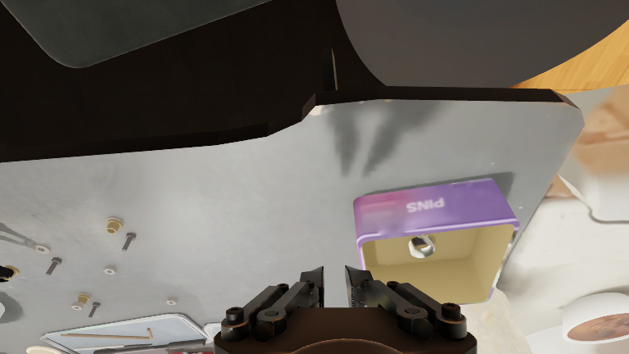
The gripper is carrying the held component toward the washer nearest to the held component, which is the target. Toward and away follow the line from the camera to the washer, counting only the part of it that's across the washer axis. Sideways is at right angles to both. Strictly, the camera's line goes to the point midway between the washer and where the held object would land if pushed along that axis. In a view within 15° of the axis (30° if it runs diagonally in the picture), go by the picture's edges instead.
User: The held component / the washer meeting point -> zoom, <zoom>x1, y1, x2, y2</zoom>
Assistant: <zoom>0, 220, 100, 320</zoom>
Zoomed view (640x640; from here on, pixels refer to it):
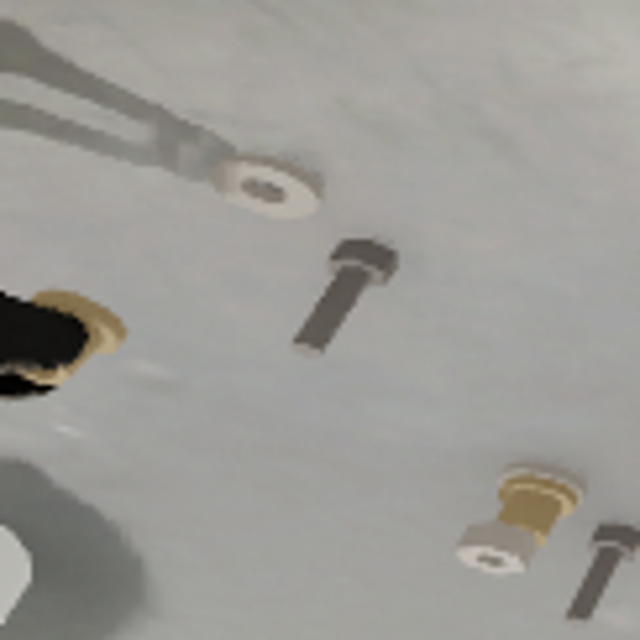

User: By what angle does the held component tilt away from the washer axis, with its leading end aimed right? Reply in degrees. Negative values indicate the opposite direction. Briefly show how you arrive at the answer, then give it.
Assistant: Leading end at (80, 317)
10 mm back along its center line: (27, 370)
If it were straight, that would be at (36, 374)
The difference has a component of 10.5 px left
At about 7.93 px/mm, that's 10.5 / 7.93 = 1.3 mm
Its back end leans asin(1.3 / 10) = 7° that way, so its leading end points right
Answer: 7

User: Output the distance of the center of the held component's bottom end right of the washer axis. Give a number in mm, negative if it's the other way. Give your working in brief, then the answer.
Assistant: Leading end at (80, 317), washer at (263, 191)
Gap along the axis ≈ 26.5 mm
Pushed straight on, it lands at (187, 177)
Its miss has a component of 72.3 px left
Scale that way ≈ 7.12 px/mm
Offset = 72.3 / 7.12 = 10.2 mm
Answer: -10.2
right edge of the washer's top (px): (316, 210)
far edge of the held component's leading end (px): (67, 334)
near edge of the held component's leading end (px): (93, 299)
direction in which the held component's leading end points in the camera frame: [0.09, -0.60, 0.80]
